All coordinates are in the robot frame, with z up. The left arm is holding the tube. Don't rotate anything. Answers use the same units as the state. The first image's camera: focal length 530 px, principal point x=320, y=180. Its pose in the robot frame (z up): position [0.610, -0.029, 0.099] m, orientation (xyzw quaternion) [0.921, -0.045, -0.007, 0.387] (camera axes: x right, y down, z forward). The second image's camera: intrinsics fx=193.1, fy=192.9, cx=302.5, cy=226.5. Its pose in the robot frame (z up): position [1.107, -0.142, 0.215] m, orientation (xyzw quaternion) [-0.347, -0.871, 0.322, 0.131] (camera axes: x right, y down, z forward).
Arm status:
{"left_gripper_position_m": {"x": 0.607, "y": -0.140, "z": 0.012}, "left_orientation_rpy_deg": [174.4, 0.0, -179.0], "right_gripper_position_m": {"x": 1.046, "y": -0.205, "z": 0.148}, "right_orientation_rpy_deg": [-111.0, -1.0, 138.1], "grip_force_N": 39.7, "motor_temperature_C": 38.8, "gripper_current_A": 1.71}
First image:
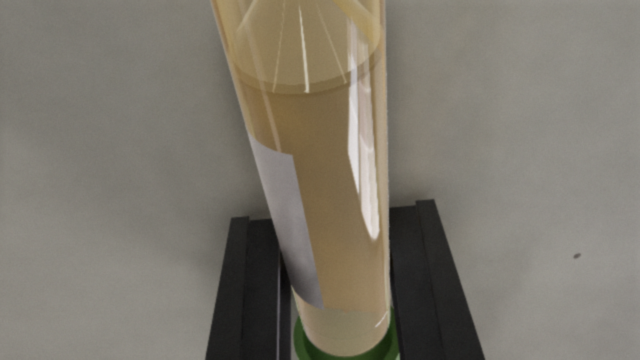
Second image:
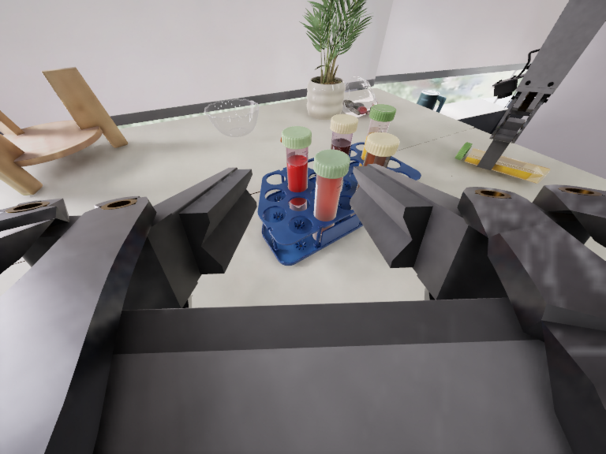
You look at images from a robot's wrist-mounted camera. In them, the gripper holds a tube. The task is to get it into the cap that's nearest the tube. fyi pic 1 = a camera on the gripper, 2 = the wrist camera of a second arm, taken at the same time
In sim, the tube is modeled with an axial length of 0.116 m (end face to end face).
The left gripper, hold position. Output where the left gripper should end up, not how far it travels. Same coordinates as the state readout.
{"x": 0.607, "y": -0.140, "z": 0.012}
